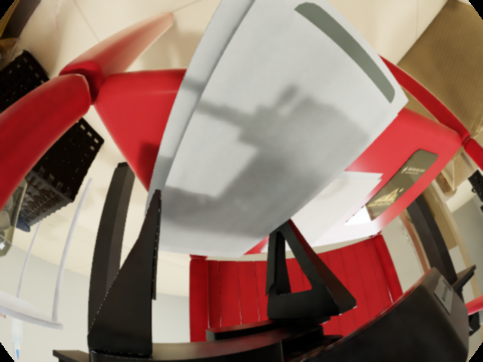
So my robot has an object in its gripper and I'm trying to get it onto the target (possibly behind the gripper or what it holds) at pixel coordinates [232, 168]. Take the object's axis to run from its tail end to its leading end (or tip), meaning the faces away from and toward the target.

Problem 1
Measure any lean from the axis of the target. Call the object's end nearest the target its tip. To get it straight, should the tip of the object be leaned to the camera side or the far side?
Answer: Lean it 3° to the camera side.
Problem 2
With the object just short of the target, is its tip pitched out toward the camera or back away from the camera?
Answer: Back away from the camera
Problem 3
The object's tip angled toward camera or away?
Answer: away
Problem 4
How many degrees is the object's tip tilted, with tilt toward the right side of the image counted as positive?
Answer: -2°
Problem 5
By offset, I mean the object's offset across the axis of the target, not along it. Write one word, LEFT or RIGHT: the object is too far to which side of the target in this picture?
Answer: RIGHT
